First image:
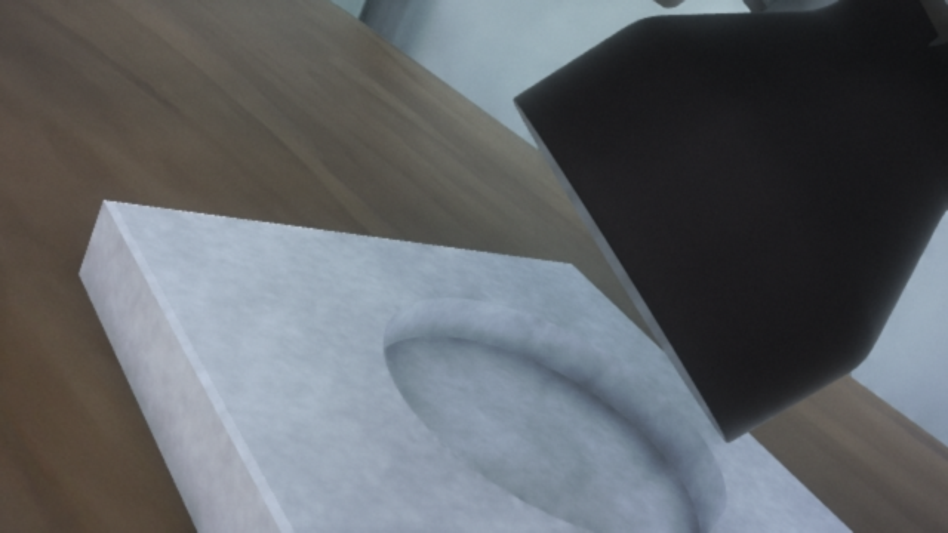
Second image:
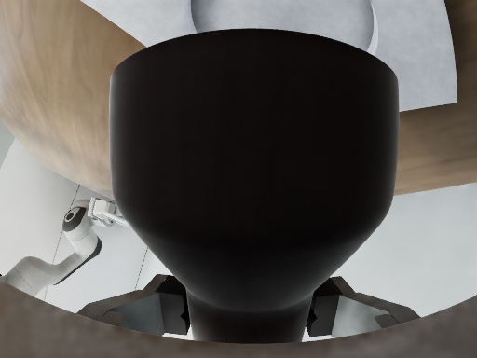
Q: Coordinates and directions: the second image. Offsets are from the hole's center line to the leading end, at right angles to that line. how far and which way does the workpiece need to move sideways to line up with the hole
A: 1.5 mm right
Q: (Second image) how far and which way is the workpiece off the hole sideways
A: 1.5 mm left
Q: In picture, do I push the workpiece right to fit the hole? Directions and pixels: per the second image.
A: Yes
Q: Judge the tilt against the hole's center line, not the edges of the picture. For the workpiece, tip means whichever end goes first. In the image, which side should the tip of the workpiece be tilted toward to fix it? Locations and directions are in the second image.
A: Right
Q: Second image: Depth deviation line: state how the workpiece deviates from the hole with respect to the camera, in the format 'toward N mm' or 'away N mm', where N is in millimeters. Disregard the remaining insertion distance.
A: toward 3.3 mm
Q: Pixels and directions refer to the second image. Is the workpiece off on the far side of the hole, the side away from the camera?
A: No
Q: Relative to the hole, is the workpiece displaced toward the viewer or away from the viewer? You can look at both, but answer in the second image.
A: Toward the viewer
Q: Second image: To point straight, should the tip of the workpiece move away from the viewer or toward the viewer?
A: away
